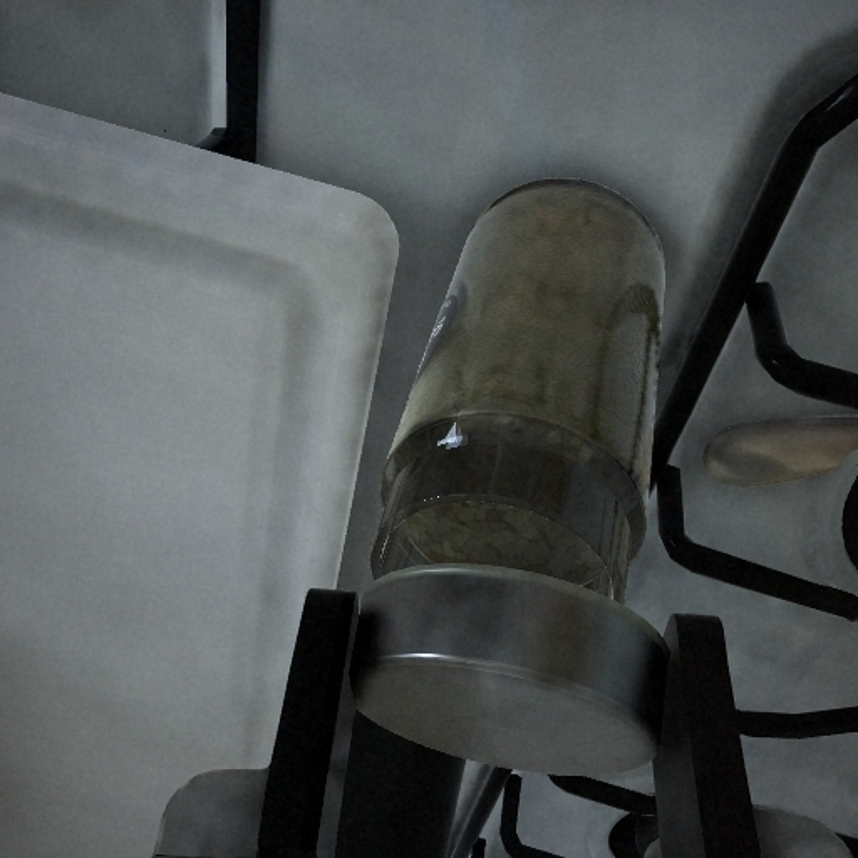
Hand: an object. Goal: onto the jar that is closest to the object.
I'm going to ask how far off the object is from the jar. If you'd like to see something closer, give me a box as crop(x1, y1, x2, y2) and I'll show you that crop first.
crop(220, 348, 730, 858)
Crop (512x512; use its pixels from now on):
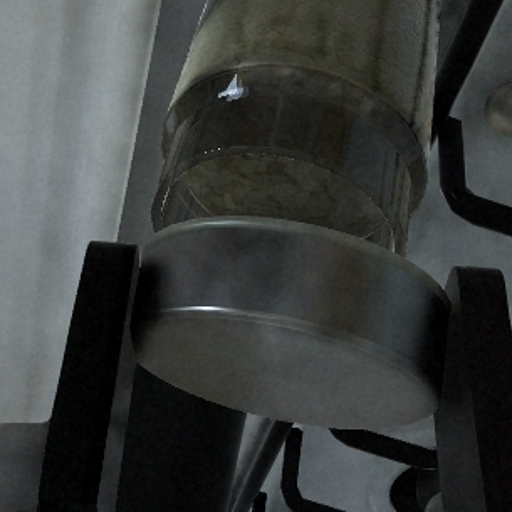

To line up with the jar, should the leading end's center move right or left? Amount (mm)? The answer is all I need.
Left, 4.1 mm

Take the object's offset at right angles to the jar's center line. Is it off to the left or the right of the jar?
right

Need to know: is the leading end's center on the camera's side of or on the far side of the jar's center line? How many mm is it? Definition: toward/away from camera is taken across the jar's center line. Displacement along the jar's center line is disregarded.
Far side, 2.8 mm

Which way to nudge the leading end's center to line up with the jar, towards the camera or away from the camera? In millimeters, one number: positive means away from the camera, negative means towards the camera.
-2.8

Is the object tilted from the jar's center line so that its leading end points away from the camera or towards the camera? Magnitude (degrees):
Towards, 14°

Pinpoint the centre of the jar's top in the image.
(274, 238)

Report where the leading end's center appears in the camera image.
(293, 286)

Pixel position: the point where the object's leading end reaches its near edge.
(309, 220)

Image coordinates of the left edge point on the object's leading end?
(142, 254)

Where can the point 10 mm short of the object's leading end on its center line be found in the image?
(281, 353)

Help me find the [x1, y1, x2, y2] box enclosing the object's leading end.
[142, 213, 452, 346]

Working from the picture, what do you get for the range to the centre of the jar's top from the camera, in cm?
14.7 cm

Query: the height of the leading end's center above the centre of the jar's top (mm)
5.6 mm

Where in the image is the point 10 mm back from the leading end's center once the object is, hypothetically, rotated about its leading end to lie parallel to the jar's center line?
(282, 345)

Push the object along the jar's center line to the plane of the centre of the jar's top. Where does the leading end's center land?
(299, 256)
